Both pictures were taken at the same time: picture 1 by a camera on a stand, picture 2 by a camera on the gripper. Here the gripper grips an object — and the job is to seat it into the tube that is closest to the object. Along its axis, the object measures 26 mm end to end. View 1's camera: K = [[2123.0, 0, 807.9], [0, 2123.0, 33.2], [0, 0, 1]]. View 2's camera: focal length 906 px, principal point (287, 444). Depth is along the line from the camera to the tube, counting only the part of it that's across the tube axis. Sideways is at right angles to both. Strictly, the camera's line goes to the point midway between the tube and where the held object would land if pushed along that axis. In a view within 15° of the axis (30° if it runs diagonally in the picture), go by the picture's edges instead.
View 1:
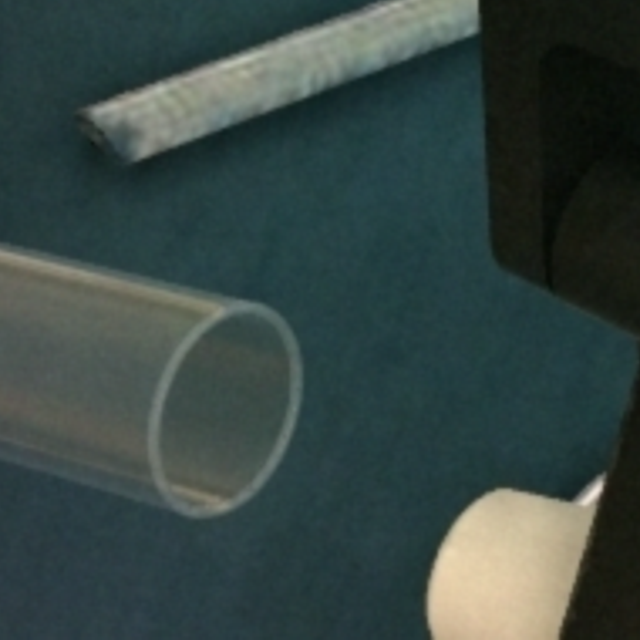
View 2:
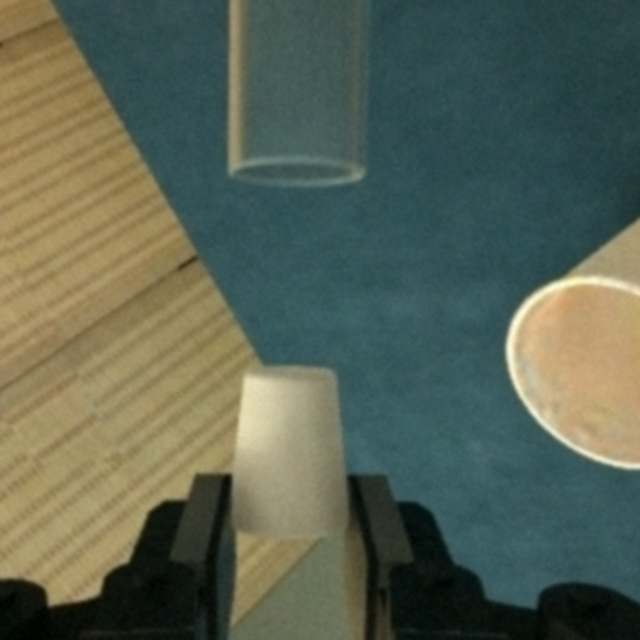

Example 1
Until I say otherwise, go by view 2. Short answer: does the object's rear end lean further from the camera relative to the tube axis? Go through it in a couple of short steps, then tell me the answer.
Leading end at (290, 370)
20 mm back along its center line: (289, 488)
If it were straight, that would be at (288, 490)
The difference has a component of 1.5 px further from the camera
At about 0.99 px/mm, that's 1.5 / 0.99 = 1.5 mm
Its rear end leans asin(1.5 / 20) = 4° that way, so its leading end points nearer to the camera
Answer: yes
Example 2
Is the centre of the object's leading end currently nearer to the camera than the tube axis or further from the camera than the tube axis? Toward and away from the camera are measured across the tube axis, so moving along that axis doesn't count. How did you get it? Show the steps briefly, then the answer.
View 2: leading end at (290, 370), tube at (297, 176)
View 1: leading end at (474, 568), tube at (232, 410)
Let g be the gap along the axis, d the offset away from view 2's camera, and s the offset to the right in view 2
s ≈ -0.6 mm
In view 2 it looks 30.8 mm out along the axis: 0.99 g + 0.17 d = 30.8
In view 1 it looks 7.8 mm across the axis (down is positive): 0.93 d - 0.36 s = 7.8
Solving: g = 29.7 mm, d = 8.2 mm
Answer: further
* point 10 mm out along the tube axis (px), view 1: (314, 432)
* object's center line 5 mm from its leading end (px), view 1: (519, 586)
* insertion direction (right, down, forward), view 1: [-0.89, -0.13, 0.44]
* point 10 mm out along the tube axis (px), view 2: (296, 243)
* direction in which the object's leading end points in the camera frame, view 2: [0.01, -0.98, -0.19]
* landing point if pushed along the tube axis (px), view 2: (293, 184)
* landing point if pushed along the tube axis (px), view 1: (222, 494)
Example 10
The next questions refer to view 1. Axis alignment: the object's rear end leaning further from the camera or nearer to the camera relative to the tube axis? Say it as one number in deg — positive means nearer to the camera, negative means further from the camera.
-2
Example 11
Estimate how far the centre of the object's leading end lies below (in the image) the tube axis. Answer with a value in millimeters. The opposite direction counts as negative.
7.8
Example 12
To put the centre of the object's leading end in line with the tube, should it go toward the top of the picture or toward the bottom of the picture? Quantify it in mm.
7.8 mm up
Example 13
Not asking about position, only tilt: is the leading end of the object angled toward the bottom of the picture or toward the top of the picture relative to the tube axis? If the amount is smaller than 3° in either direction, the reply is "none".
up
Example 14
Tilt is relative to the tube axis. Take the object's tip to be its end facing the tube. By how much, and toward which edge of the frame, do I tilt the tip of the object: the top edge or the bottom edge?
4° toward the bottom edge
